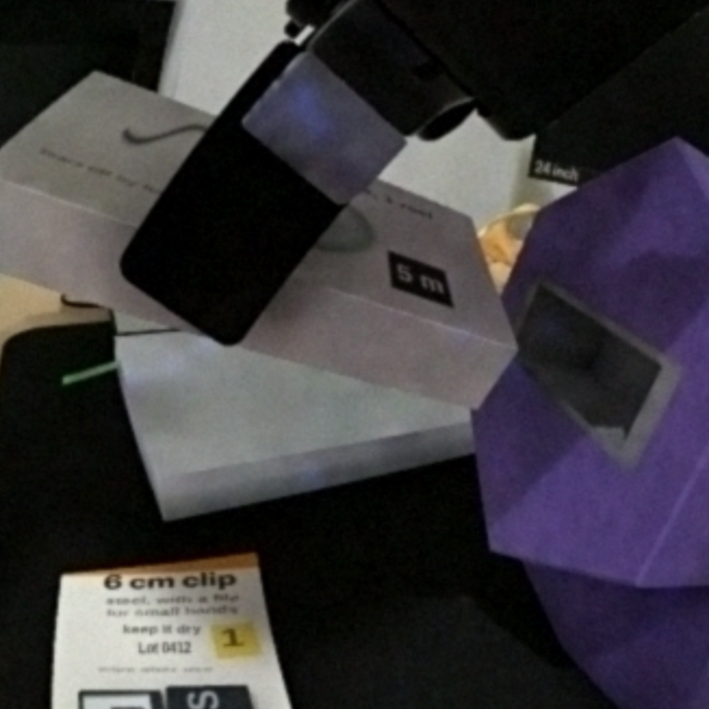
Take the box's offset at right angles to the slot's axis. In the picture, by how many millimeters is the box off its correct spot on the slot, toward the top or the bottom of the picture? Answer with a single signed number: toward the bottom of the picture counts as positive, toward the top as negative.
-4.3 mm

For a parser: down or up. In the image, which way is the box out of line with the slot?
up

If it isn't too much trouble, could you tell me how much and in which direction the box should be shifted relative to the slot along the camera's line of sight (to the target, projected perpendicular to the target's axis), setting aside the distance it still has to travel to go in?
13.1 mm toward the camera

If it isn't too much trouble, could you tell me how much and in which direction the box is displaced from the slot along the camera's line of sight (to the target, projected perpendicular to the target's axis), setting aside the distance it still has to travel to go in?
13.1 mm away from the camera

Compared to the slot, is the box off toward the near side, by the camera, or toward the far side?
Toward the far side, 13.1 mm.

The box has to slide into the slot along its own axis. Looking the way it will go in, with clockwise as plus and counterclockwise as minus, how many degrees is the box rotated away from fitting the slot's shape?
+19°

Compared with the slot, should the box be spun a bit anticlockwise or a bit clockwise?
anticlockwise

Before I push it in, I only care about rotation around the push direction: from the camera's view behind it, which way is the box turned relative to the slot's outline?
Clockwise

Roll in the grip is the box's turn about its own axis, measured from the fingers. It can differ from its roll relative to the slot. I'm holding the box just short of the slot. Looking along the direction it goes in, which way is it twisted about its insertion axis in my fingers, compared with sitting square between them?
Clockwise
